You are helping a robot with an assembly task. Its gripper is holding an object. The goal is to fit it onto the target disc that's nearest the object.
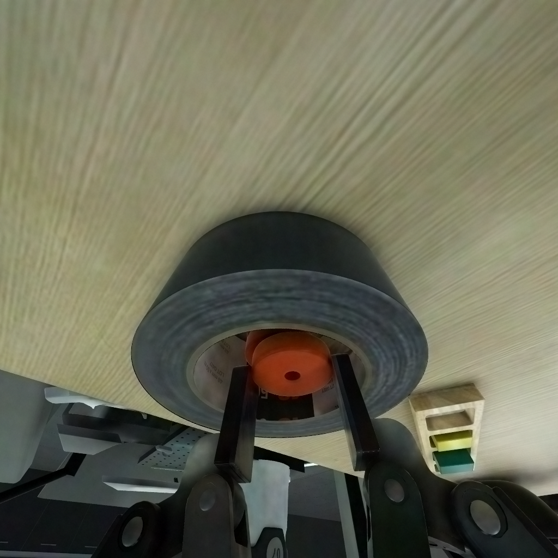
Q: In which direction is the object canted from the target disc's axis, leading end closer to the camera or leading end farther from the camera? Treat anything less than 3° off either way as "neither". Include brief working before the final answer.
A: If it were straight, the object would be seen about 56° from end-on
It's seen about 54° from end-on
Its back end leans 56 - 54 = 2° closer to the camera, so its leading end points farther from the camera
Answer: neither
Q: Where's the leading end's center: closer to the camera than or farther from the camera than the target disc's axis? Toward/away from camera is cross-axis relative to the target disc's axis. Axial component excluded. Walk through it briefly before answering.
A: Leading end at (291, 356), target disc at (280, 357)
Gap along the axis ≈ 4.6 mm
Pushed straight on, it lands at (290, 348)
Its miss has a component of 9.3 px closer to the camera
Scale that way ≈ 1.18 px/mm
Offset = 9.3 / 1.18 = 7.9 mm
Answer: Closer
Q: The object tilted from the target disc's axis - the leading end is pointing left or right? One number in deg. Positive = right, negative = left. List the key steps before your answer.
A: Leading end at (291, 356)
10 mm back along its center line: (292, 375)
If it were straight, that would be at (292, 375)
The difference has a component of 0.2 px right
At about 2.23 px/mm, that's 0.2 / 2.23 = 0.1 mm
Its back end leans asin(0.1 / 10) = 1° that way, so its leading end points left
Answer: -1
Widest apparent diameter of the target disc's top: 71 px
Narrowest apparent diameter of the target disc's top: 42 px
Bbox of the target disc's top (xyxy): [244, 335, 315, 376]
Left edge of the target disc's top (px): (244, 358)
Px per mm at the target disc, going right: 1.9
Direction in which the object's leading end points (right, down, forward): [-0.01, -0.57, 0.82]
